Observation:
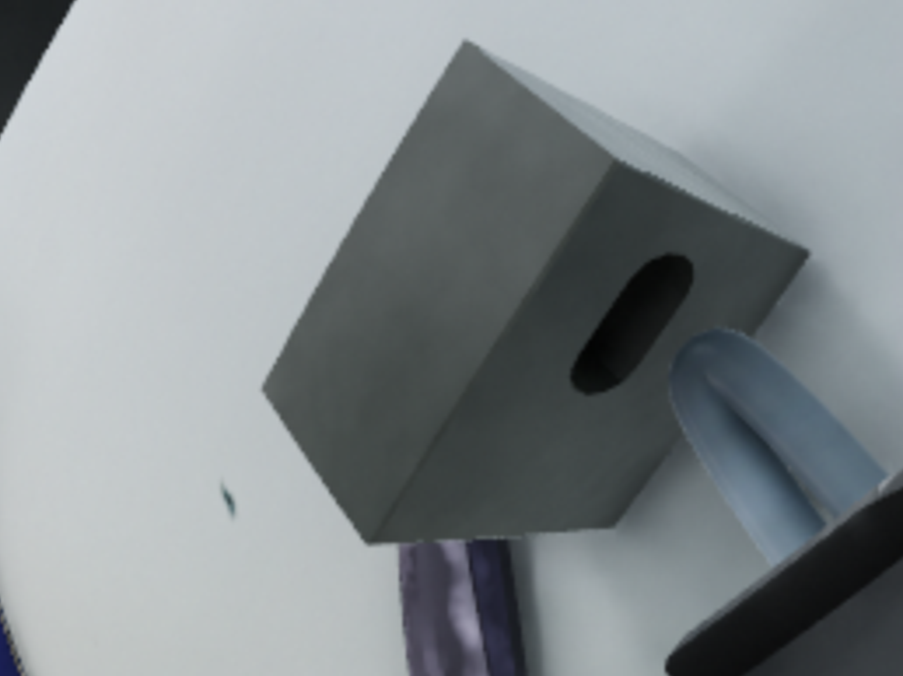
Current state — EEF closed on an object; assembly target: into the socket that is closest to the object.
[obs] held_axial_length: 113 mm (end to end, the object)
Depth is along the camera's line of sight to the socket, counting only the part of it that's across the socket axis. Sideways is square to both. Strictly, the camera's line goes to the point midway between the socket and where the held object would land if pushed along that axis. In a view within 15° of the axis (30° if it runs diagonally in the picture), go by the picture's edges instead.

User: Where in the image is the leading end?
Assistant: [688, 342]

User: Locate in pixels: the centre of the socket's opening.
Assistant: [633, 326]

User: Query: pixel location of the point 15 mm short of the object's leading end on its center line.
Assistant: [755, 427]

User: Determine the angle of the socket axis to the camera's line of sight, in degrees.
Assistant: 60.3 deg

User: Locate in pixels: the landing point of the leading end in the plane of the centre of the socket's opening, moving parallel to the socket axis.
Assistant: [650, 308]

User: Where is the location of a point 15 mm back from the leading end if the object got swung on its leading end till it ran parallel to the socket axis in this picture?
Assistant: [766, 410]

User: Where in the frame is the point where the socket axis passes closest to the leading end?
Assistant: [670, 360]

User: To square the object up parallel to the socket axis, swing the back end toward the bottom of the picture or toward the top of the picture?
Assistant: Up

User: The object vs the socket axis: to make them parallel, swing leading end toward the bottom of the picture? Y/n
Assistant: Yes

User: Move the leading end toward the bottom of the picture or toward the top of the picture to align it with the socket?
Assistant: Down

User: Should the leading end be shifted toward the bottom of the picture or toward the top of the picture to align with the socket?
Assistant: Down

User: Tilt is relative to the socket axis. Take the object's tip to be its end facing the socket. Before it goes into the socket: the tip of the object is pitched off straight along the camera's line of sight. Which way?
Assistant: Toward the lens

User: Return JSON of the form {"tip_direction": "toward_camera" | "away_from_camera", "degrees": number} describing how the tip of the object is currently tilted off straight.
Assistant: {"tip_direction": "toward_camera", "degrees": 9.4}

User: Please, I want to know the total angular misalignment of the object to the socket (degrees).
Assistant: 13.5 deg
